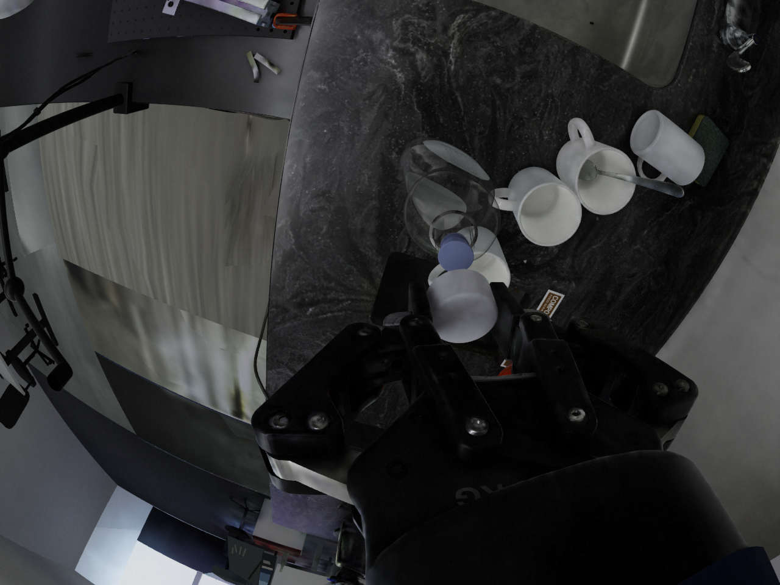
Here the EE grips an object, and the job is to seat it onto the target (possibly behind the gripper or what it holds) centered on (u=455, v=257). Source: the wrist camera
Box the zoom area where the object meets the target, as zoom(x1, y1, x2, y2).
zoom(400, 230, 520, 350)
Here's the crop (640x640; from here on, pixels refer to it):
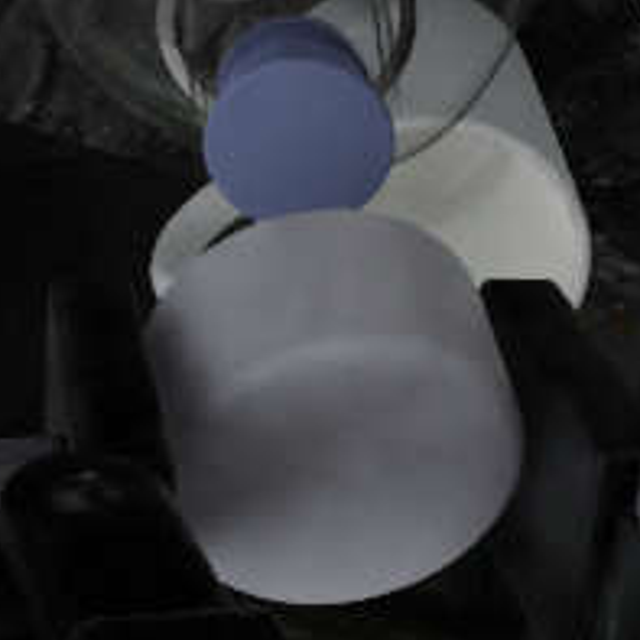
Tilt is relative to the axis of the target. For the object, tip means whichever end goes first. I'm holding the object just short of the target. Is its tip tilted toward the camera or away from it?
Toward the camera.
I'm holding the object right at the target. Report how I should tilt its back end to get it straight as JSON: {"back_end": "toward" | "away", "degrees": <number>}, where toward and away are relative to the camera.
{"back_end": "toward", "degrees": 7}
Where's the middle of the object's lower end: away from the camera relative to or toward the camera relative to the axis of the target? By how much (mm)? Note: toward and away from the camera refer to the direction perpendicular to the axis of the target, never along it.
1.9 mm away
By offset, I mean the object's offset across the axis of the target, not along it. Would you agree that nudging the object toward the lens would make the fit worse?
No
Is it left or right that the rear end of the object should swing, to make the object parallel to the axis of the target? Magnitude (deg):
8° left
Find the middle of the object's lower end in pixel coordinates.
(313, 350)
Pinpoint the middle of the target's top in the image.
(299, 148)
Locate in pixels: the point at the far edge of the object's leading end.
(316, 474)
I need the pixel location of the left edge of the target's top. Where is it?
(201, 154)
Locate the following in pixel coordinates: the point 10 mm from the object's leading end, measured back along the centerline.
(332, 424)
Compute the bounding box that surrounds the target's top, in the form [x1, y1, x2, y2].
[203, 59, 395, 231]
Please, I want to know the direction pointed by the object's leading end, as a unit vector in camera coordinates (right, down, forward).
[-0.02, -0.64, 0.77]
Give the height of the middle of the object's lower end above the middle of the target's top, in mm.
35.5
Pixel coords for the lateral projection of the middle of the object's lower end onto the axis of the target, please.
(310, 333)
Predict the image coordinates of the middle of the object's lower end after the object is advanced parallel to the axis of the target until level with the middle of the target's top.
(301, 163)
